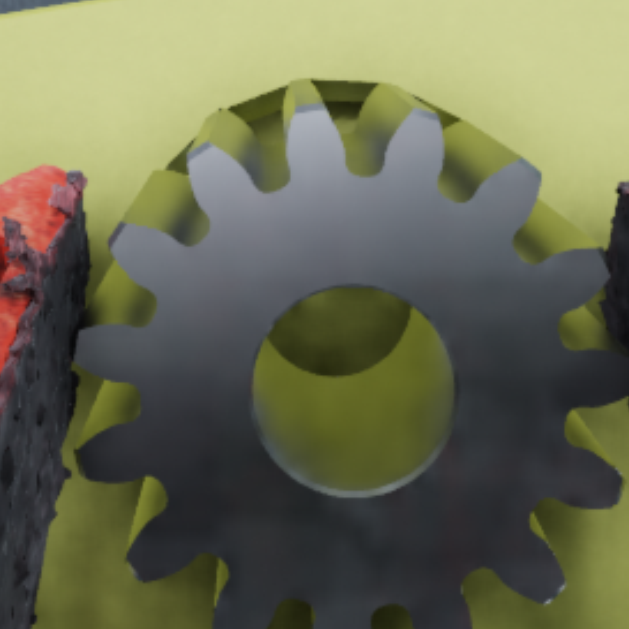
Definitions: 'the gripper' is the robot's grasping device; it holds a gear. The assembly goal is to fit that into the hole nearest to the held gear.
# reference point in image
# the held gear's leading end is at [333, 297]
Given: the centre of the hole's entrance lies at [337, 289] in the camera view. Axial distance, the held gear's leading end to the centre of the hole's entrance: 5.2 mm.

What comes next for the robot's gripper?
Swing the gear's tail end 3 degrees to the left and 14 degrees toward the top of the picture, pivoting on its leading end. Shift the gear 0.6 mm toward the top of the picture. Then guide it straight in.
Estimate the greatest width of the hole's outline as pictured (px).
444 px
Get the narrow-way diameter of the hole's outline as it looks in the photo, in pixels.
422 px
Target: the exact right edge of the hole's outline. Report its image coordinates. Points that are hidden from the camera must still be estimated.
[554, 290]
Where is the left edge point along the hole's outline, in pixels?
[125, 289]
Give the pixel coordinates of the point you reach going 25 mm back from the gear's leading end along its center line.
[353, 387]
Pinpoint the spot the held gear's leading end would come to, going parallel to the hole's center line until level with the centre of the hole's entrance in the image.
[334, 295]
